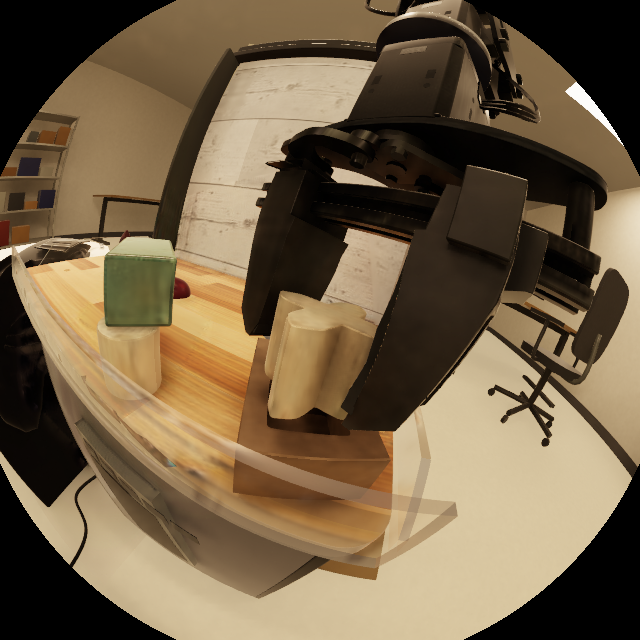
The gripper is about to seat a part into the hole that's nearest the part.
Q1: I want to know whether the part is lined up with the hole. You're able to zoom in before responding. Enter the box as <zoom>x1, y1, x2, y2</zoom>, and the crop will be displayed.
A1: <zoom>160, 240, 420, 500</zoom>
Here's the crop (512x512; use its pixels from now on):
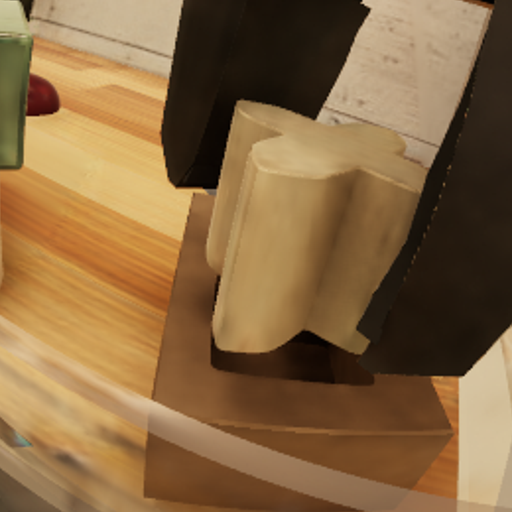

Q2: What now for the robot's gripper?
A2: Twist the part 7° clockwise, as seen from its top. Shift the part 0.7 mm to the right and 6.4 mm away from the viewer. Then guide it straight in.

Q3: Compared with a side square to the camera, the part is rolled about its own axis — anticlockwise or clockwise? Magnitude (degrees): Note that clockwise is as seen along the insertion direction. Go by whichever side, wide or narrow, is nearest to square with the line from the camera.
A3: Anticlockwise, 22°

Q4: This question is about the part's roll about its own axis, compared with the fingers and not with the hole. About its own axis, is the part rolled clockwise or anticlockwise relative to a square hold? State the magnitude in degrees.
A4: Clockwise, 31°

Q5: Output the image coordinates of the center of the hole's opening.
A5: (289, 326)

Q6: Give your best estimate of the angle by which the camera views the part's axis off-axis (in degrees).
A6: 54°

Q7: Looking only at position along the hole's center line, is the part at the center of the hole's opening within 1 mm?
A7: No

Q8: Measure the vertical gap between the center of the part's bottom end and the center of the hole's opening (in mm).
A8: 10.6 mm

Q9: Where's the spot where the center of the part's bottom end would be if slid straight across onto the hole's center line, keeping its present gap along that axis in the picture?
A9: (306, 277)

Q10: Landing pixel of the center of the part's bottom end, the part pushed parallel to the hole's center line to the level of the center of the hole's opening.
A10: (277, 348)
